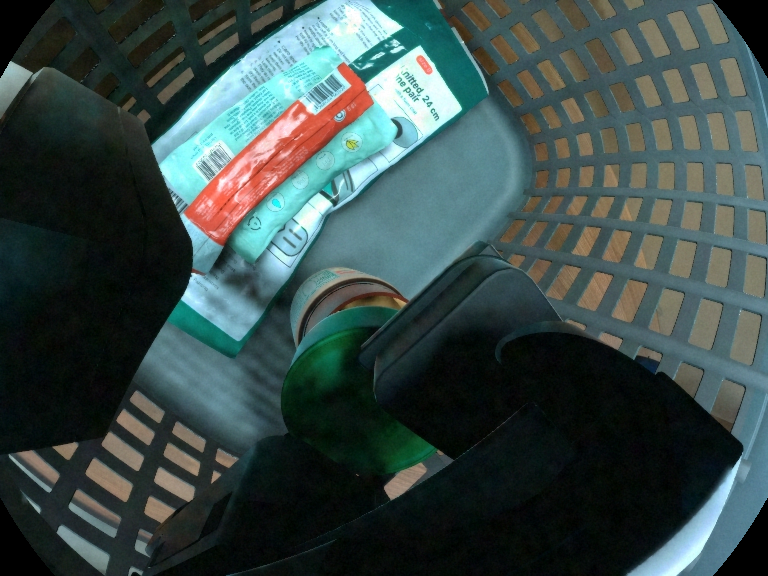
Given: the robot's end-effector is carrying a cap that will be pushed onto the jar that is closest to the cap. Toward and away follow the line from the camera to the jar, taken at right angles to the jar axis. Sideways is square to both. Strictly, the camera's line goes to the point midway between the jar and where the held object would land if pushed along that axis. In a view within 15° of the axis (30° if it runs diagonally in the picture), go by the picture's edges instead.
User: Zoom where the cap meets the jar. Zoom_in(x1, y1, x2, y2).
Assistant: zoom_in(220, 270, 470, 520)
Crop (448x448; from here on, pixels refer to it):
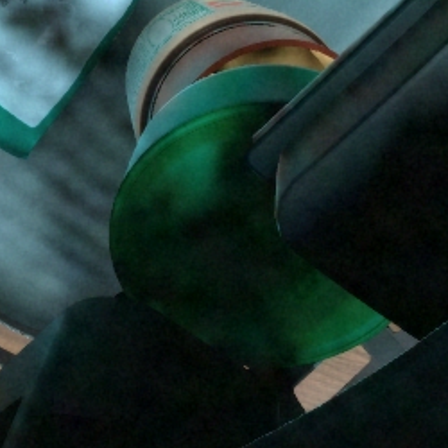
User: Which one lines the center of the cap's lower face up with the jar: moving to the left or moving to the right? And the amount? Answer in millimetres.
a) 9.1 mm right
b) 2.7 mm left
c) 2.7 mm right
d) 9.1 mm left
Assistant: a
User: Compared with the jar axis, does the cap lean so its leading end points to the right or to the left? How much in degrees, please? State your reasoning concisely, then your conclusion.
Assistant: Leading end at (269, 199)
20 mm back along its center line: (273, 247)
If it were straight, that would be at (301, 241)
The difference has a component of 24.9 px to the left
At about 4.85 px/mm, that's 24.9 / 4.85 = 5.1 mm
Its rear end leans asin(5.1 / 20) = 15° that way, so its leading end points to the right
Answer: Right, 15°
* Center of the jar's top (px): (278, 152)
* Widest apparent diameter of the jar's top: 229 px
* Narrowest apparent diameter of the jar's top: 199 px
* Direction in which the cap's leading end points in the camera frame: [-0.08, -0.20, 0.98]
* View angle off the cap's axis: 30°
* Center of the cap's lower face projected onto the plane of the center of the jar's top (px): (253, 179)
